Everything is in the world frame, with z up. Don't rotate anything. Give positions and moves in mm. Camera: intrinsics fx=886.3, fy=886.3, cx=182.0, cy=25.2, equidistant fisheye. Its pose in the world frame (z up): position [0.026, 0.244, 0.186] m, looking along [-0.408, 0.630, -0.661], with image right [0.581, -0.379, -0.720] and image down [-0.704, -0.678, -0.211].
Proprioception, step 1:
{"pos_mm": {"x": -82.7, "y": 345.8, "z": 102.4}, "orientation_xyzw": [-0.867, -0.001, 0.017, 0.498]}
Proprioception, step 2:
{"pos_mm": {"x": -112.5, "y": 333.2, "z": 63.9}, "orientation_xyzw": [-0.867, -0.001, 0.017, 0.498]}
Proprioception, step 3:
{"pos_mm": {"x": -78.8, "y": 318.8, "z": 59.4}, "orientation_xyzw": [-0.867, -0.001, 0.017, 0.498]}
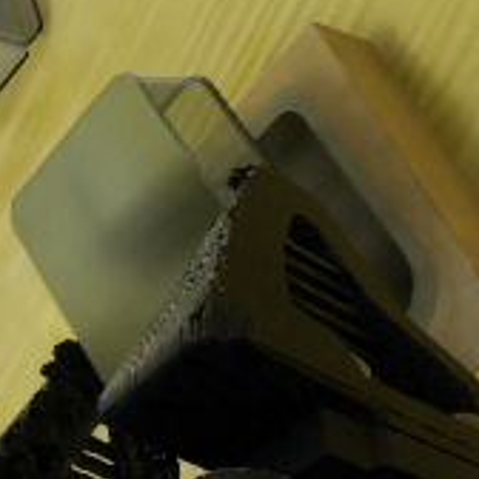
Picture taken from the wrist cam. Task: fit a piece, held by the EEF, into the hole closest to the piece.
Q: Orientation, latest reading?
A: [-0.867, -0.001, 0.017, 0.498]
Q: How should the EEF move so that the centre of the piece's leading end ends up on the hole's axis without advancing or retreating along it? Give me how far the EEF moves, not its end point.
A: {"x": -2.3, "y": -3.5, "z": 0.0}
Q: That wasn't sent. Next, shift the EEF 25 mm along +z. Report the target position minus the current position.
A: {"x": 0.0, "y": 0.0, "z": 25.0}
